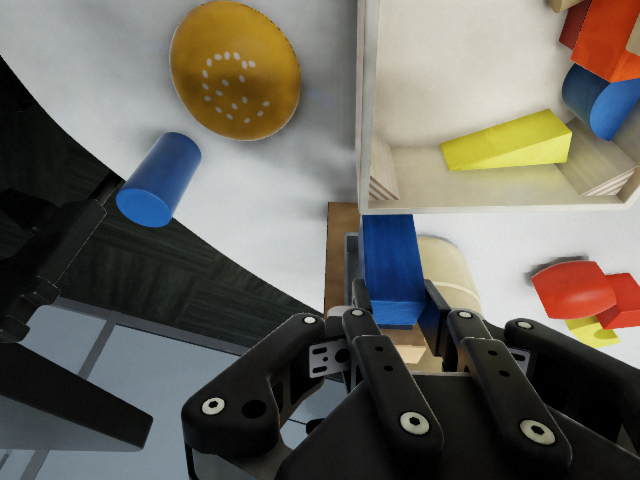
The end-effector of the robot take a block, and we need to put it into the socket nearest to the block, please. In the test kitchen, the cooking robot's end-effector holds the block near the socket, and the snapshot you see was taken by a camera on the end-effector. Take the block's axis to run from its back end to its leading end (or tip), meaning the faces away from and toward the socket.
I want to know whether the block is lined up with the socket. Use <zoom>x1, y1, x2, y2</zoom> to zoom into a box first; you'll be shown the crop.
<zoom>310, 190, 520, 400</zoom>
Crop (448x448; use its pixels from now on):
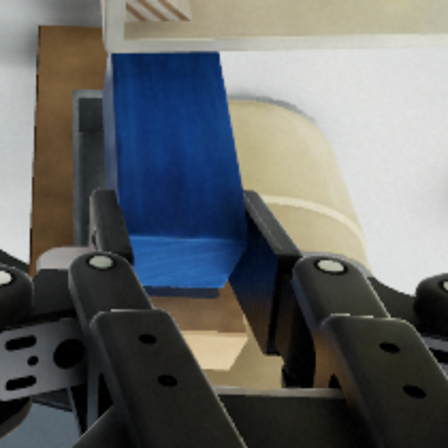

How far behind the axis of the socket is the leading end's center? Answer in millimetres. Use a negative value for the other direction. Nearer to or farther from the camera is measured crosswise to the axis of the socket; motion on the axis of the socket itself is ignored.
-2.4

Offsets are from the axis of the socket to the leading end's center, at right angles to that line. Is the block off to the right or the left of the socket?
It's off to the right.

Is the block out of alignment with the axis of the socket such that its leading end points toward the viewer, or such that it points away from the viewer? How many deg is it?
away, 7 degrees

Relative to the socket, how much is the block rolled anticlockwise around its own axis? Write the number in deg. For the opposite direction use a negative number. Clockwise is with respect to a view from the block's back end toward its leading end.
0

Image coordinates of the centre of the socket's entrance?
(136, 180)

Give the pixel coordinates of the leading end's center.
(157, 183)

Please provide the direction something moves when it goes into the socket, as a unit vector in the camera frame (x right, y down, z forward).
[-0.01, 0.68, 0.74]

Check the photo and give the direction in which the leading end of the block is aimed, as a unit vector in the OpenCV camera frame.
[0.02, 0.58, 0.81]

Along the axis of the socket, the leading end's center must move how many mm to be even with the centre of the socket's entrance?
4.2 mm

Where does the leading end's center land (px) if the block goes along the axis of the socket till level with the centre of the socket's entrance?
(154, 192)

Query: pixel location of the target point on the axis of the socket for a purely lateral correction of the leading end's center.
(138, 171)
